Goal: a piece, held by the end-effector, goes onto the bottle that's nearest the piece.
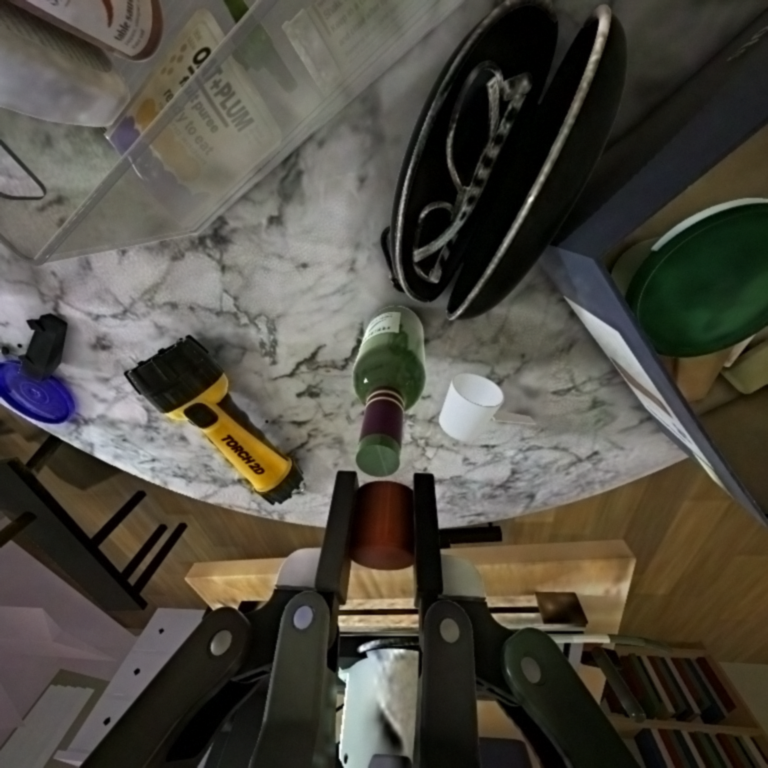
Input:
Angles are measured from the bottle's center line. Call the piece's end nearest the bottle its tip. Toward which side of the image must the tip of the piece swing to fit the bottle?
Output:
Right

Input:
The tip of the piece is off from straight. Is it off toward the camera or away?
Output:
toward

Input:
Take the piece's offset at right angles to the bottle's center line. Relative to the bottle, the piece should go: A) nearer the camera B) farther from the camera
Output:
B

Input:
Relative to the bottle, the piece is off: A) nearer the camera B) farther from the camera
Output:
A

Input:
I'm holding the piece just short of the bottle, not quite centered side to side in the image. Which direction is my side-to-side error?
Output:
Rightward.

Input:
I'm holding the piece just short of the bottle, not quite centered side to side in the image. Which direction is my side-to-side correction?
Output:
Leftward.
